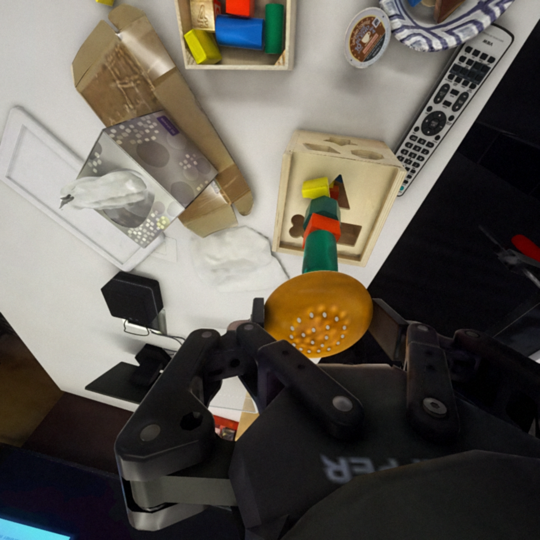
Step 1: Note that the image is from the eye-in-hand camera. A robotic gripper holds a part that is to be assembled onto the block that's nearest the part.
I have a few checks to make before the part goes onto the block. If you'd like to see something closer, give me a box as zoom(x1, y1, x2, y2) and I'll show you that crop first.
zoom(230, 220, 420, 410)
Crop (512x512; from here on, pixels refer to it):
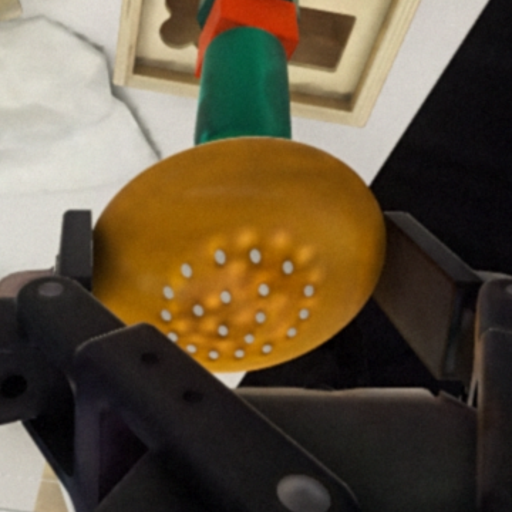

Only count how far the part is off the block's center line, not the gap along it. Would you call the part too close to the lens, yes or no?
Yes

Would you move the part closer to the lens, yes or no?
No

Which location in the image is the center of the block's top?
x=241, y=169

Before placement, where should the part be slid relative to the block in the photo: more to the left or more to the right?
It should be slid more to the right.

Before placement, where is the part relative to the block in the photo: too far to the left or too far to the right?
It's too far to the left.

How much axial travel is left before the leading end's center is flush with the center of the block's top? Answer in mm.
42 mm

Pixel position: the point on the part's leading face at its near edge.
x=231, y=134

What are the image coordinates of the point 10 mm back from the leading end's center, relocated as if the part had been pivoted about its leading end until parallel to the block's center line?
x=228, y=284

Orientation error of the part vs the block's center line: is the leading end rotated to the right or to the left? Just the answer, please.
Left

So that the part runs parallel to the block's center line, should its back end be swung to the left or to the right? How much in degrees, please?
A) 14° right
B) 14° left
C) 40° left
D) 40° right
B

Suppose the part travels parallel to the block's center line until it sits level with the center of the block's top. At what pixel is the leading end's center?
x=234, y=142

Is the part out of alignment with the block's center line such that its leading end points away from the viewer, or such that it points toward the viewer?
Away

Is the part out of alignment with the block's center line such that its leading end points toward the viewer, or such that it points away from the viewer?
Away

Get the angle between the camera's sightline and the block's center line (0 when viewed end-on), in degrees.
42

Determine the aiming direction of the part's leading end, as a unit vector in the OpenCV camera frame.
[-0.07, -0.58, 0.81]

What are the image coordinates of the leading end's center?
x=230, y=252

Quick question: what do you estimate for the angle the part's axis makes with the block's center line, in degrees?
15
